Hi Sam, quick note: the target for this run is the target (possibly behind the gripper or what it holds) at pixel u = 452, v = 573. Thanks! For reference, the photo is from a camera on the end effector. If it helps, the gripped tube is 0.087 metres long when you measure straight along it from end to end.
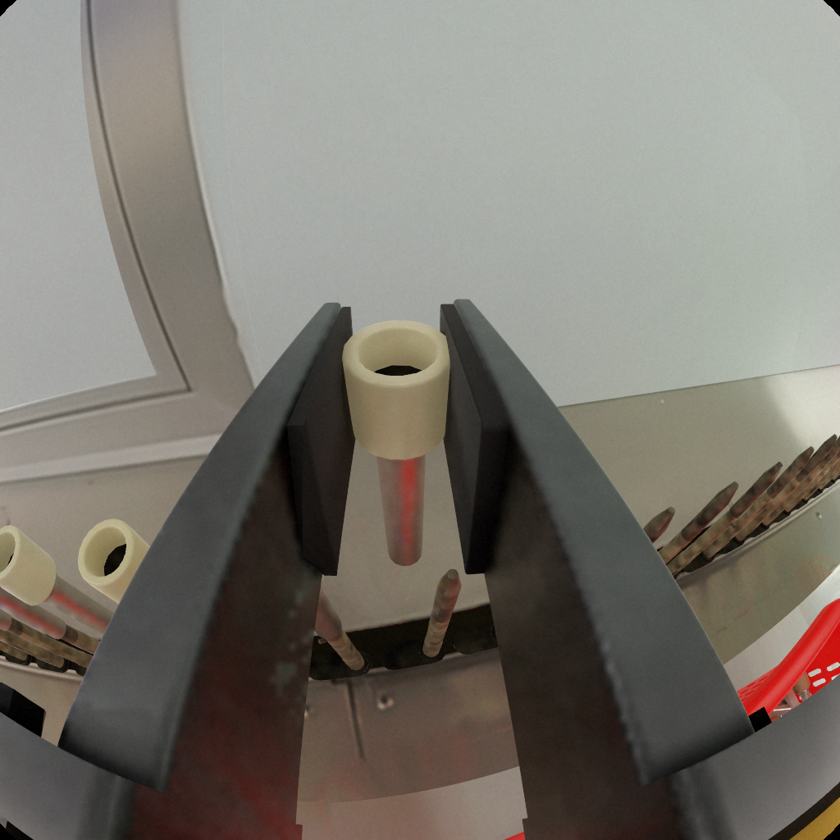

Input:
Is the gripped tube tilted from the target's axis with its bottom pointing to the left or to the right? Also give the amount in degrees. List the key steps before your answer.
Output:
Bottom at (405, 550)
50 mm back along its center line: (401, 466)
If it were straight, that would be at (404, 468)
The difference has a component of 3.3 px to the left
At about 3.92 px/mm, that's 3.3 / 3.92 = 0.8 mm
Its back end leans asin(0.8 / 50) = 1° that way, so its bottom points to the right
Final answer: right, 1 degree

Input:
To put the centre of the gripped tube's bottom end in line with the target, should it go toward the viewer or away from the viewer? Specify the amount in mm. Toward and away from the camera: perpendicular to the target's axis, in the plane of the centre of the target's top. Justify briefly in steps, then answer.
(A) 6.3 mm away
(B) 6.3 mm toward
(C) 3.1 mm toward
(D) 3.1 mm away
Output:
Bottom at (405, 550), target at (452, 573)
Gap along the axis ≈ 1.3 mm
Pushed straight on, it lands at (405, 552)
Its miss has a component of 16.0 px away from the viewer
Scale that way ≈ 2.55 px/mm
Offset = 16.0 / 2.55 = 6.3 mm
Final answer: B

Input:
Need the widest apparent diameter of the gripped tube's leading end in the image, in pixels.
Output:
34 px

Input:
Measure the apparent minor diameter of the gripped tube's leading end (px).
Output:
30 px

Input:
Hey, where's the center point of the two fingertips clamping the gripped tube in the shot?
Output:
(398, 360)

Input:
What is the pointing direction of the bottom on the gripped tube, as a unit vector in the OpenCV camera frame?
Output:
[-0.01, 0.70, 0.72]
